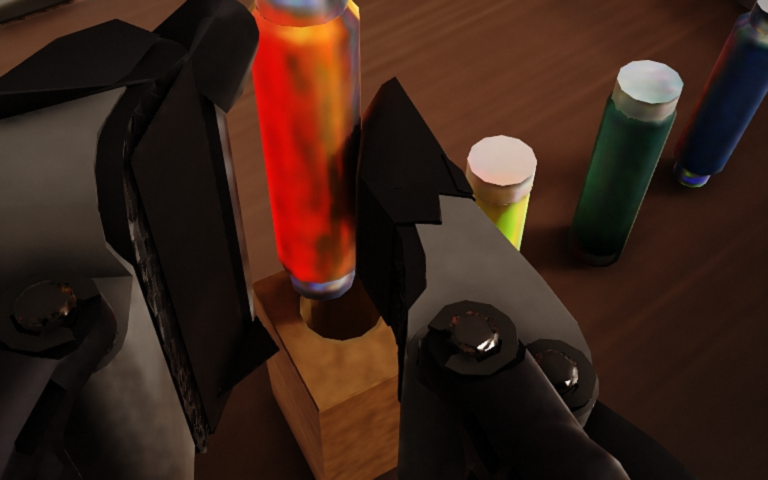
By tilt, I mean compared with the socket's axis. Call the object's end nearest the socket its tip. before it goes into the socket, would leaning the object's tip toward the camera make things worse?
yes
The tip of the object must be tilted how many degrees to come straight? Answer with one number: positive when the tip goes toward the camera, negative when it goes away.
-5°
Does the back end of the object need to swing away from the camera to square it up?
No
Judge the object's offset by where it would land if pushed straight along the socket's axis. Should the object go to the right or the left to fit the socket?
It should go to the right.
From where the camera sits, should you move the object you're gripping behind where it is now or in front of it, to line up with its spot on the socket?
In front
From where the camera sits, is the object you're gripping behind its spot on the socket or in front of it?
Behind
